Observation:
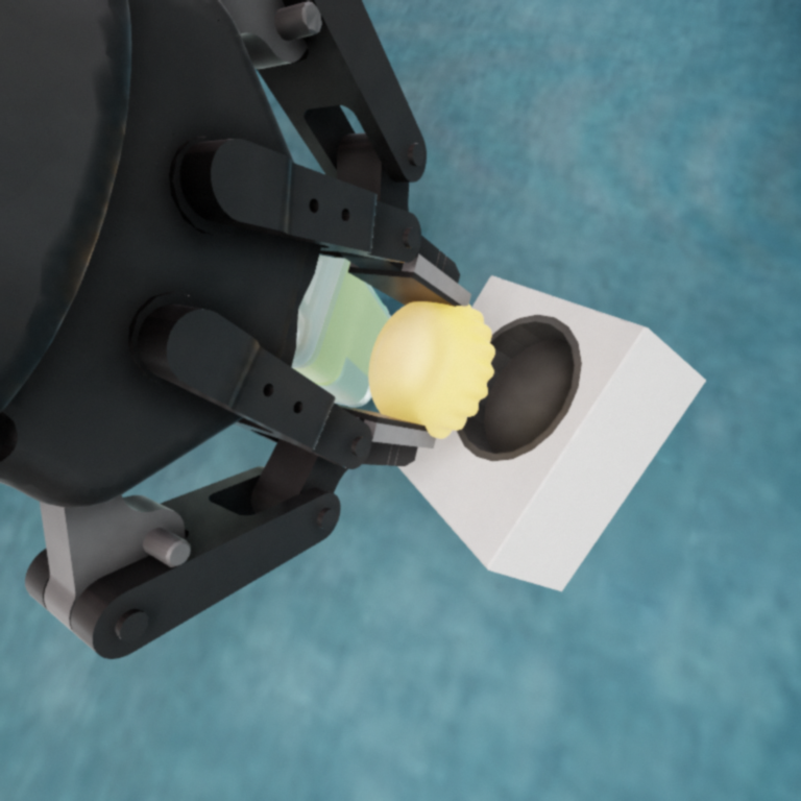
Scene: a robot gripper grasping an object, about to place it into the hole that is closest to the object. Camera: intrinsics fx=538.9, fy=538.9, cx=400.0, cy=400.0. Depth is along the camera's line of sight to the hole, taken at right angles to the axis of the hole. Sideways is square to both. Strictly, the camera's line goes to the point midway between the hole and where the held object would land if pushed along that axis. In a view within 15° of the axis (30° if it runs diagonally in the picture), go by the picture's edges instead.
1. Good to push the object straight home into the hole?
No. Swing the object's tail end 8 deg toward the top of the picture and 8 deg away from the viewer, pivoting on its leading end. Shift the object 7 mm toward the top of the picture and 9 mm toward the viewer. Then push it straight in.

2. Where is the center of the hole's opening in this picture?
(511, 385)

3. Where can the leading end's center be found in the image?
(444, 372)

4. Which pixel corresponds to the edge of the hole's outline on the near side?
(559, 412)

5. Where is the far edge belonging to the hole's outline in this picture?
(472, 364)

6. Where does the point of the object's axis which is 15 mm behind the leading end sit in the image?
(411, 361)

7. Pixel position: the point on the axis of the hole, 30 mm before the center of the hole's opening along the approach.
(449, 348)

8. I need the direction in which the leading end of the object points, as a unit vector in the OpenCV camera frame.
[0.74, 0.20, 0.64]

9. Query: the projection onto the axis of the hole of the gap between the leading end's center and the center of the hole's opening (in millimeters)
20

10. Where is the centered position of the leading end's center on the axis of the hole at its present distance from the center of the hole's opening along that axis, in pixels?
(470, 361)

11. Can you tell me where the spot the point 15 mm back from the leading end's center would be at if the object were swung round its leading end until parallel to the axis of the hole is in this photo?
(411, 353)

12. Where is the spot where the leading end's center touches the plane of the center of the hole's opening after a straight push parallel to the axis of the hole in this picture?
(485, 395)
